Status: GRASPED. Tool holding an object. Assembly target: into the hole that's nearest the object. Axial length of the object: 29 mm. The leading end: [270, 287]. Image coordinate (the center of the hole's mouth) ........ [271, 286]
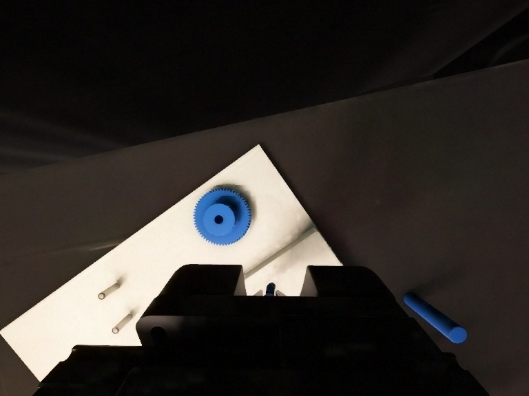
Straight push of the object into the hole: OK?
Not yet. Tilt the object's rear end 4° to the right and 4° further from the camera, pivoting on its leading end. Shift the object 0.001 m to the right and 0.008 m further from the camera. Then guide it straight in.
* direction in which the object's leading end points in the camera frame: [0.08, 0.00, 1.00]
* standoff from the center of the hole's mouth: 0.014 m
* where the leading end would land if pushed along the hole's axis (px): [270, 279]
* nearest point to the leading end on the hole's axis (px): [272, 295]
